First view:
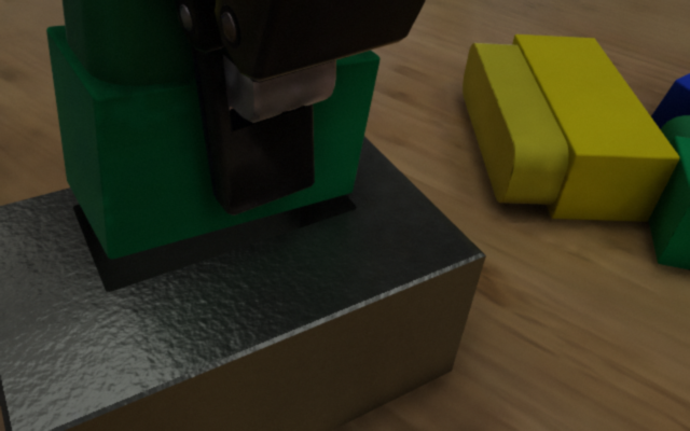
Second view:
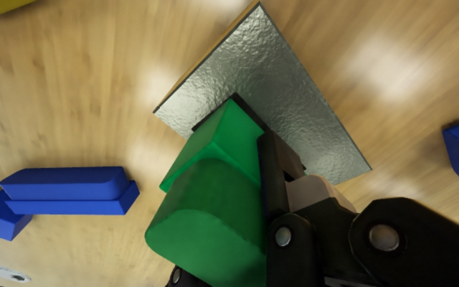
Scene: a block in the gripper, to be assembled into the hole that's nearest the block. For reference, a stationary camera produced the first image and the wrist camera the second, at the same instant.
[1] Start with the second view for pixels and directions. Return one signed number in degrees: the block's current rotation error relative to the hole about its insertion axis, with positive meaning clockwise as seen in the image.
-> -3.6
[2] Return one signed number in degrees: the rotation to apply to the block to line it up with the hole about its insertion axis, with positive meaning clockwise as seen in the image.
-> 3.6
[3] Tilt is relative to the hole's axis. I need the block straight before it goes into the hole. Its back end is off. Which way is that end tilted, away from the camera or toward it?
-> Toward the camera.
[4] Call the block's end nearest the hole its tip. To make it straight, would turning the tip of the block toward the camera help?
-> Yes
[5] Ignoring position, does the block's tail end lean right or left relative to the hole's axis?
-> left
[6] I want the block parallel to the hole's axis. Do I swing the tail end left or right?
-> right
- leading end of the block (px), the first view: [216, 186]
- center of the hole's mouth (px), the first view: [217, 207]
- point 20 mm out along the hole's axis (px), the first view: [211, 143]
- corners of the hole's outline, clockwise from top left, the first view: [72, 205], [300, 143], [358, 208], [106, 293]
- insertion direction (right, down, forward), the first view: [-0.06, 0.75, 0.66]
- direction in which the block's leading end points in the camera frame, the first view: [-0.16, 0.78, 0.61]
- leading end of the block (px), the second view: [251, 157]
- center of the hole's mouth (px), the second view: [251, 150]
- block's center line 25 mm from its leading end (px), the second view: [248, 192]
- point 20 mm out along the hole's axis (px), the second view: [252, 176]
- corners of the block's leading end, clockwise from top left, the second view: [189, 135], [230, 97], [311, 179], [267, 202]
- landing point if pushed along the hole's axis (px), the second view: [251, 149]
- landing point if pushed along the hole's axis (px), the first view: [218, 206]
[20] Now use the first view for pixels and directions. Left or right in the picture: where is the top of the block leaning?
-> Right
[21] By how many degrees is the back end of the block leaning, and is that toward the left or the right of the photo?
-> 6.1°, toward the right.
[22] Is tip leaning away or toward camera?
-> toward
